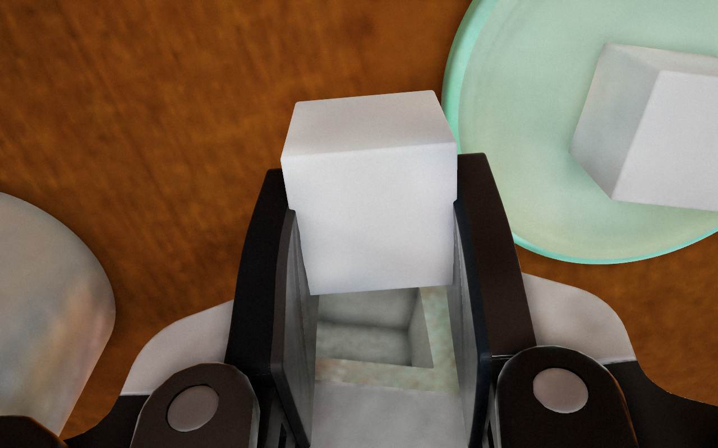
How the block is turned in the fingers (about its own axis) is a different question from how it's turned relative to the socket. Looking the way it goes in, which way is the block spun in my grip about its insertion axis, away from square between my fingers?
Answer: Counterclockwise
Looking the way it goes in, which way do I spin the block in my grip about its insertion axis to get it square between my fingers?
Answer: Clockwise
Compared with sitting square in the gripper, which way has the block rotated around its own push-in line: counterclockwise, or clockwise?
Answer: It has rotated counterclockwise, by 2 degrees.
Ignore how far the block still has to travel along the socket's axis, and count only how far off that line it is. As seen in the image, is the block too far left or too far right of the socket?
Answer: Too far left
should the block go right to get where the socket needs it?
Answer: yes
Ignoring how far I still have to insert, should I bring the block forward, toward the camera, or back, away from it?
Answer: I should bring it back.
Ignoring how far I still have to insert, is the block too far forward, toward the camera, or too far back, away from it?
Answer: It's too far forward.
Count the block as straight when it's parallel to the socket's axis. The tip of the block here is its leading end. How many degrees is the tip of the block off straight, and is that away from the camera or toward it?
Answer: 2°, away from the camera
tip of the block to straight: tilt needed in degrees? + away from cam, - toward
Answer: -2°
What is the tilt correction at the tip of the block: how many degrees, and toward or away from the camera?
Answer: 2° toward the camera
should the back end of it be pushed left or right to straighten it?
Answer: right
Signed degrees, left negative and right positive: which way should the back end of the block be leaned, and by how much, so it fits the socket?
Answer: +14°
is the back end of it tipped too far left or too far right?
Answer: left
